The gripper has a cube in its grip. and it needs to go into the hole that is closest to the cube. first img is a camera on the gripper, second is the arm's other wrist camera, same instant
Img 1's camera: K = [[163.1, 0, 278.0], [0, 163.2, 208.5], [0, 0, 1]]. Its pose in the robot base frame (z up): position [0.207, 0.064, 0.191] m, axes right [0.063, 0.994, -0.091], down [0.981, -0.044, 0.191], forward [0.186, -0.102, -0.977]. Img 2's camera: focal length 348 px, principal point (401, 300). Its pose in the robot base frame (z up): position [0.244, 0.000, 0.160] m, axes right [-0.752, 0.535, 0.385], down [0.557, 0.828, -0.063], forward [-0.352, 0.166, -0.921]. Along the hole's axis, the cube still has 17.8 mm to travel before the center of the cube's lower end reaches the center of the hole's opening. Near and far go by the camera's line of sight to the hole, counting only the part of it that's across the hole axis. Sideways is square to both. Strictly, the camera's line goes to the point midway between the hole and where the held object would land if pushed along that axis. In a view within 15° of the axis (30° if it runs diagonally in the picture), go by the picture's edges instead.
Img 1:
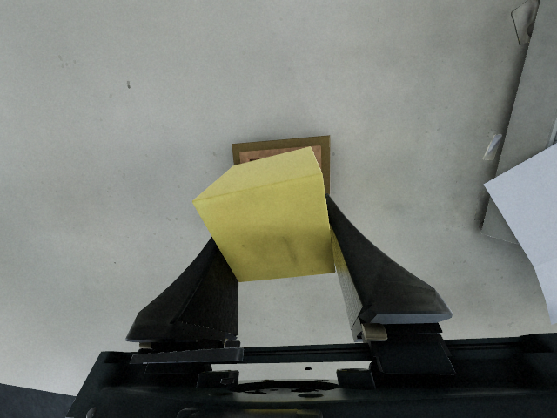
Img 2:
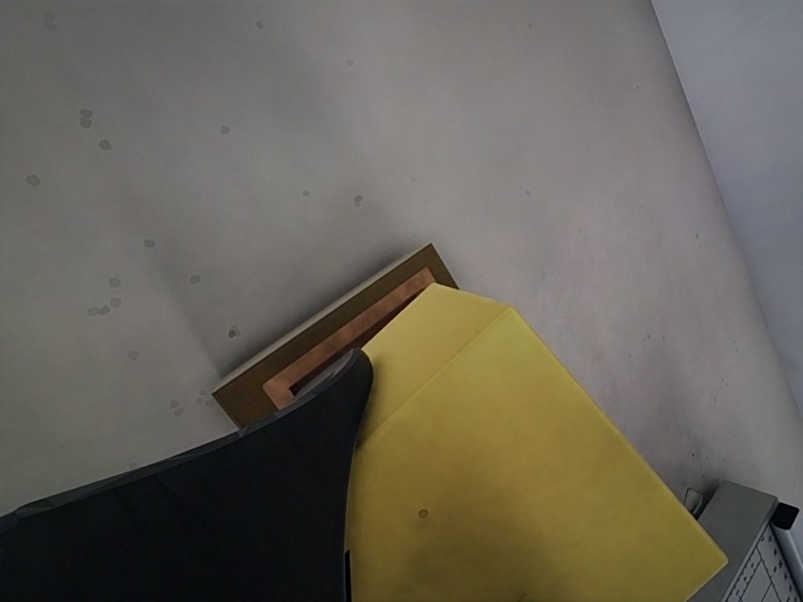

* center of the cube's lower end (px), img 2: (426, 413)
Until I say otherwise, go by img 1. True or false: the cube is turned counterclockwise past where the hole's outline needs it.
True
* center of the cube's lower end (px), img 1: (279, 192)
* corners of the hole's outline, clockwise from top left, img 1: (246, 158), (314, 152), (315, 220), (252, 222)
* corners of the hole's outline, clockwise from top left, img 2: (287, 388), (423, 286), (500, 409), (388, 524)
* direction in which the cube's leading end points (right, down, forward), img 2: [-0.10, -0.11, 0.99]
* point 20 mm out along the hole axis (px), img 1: (279, 191)
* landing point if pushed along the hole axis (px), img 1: (281, 190)
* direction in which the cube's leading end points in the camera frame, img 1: [0.09, -0.51, 0.86]
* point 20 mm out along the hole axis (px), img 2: (432, 412)
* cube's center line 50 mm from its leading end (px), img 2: (473, 533)
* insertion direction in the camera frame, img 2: [-0.38, 0.06, 0.92]
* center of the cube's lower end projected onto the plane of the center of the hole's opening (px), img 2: (404, 401)
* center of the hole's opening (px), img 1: (281, 189)
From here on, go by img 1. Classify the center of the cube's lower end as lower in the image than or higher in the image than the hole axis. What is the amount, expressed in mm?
lower, 1 mm
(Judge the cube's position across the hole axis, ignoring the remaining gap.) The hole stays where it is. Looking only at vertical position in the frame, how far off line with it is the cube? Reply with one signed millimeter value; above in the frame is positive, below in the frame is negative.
-1 mm
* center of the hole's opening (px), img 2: (407, 400)
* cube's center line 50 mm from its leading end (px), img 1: (272, 231)
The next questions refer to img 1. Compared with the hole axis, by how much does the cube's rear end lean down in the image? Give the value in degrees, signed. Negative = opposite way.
+20
